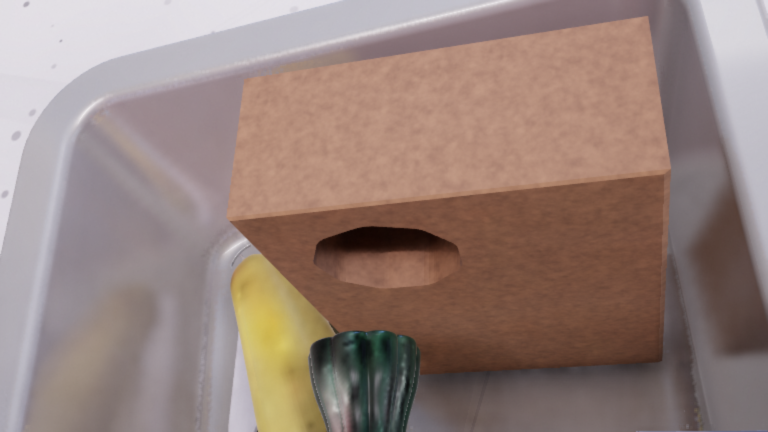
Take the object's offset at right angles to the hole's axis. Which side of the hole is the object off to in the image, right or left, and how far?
Left, 3.8 mm
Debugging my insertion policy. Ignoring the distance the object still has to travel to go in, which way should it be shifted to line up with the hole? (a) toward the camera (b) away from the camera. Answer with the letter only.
a
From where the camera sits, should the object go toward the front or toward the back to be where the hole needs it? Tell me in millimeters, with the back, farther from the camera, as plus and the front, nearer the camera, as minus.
-16.5 mm
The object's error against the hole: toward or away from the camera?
Away
